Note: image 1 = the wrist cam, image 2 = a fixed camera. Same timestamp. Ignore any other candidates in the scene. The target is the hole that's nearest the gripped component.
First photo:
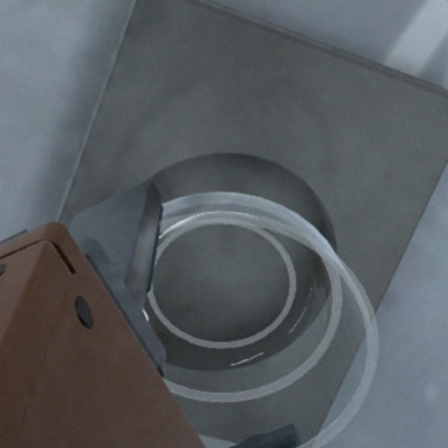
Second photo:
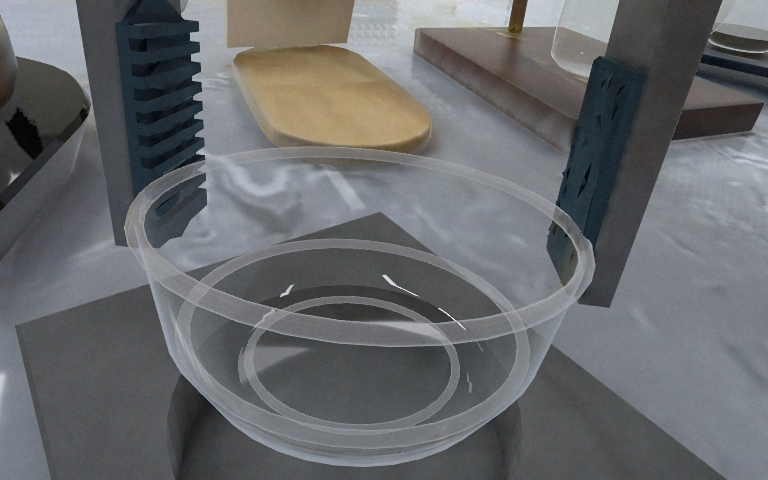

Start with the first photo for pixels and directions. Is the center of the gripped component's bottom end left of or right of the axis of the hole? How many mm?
left, 1.4 mm
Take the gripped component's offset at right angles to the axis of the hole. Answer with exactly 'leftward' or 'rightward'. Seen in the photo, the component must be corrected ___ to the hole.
rightward
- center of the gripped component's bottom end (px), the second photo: (353, 359)
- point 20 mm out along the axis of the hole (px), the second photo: (353, 328)
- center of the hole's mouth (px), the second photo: (349, 393)
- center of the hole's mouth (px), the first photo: (220, 266)
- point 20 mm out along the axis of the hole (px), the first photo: (230, 297)
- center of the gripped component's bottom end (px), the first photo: (220, 282)
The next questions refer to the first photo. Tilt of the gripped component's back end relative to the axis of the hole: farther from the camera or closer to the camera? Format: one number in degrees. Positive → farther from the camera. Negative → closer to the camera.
+1
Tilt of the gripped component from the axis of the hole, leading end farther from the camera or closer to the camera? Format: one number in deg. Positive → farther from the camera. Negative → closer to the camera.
-1
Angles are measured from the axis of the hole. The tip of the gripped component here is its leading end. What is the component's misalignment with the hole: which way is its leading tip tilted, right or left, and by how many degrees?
Right, 9 degrees
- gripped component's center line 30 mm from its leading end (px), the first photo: (220, 341)
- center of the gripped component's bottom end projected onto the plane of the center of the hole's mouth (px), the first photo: (216, 268)
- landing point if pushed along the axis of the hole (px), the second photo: (351, 388)
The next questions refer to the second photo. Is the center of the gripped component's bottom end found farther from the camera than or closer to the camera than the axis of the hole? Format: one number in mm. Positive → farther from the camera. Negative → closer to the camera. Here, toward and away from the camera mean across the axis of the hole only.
+1.3
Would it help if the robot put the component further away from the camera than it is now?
No
